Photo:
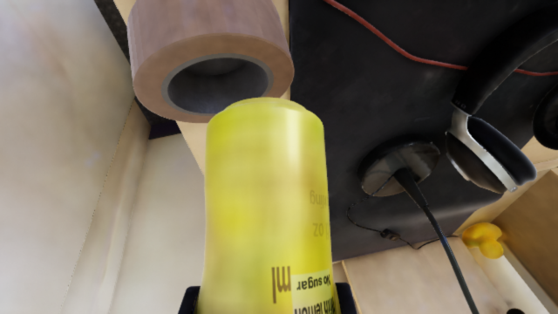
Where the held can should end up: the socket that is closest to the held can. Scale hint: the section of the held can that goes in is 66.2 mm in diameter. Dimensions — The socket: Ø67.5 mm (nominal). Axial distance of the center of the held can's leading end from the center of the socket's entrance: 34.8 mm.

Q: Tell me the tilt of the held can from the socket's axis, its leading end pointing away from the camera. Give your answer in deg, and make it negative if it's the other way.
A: 1

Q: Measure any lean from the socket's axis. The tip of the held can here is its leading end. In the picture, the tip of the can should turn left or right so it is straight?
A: left

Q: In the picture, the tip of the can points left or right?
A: right

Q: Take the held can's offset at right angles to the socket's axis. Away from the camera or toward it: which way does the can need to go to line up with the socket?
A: away
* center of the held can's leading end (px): [265, 117]
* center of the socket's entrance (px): [220, 90]
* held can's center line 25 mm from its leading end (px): [266, 159]
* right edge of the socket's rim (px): [269, 80]
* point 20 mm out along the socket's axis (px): [226, 116]
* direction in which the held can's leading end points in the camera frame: [-0.02, -0.96, 0.27]
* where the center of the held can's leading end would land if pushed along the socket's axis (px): [253, 67]
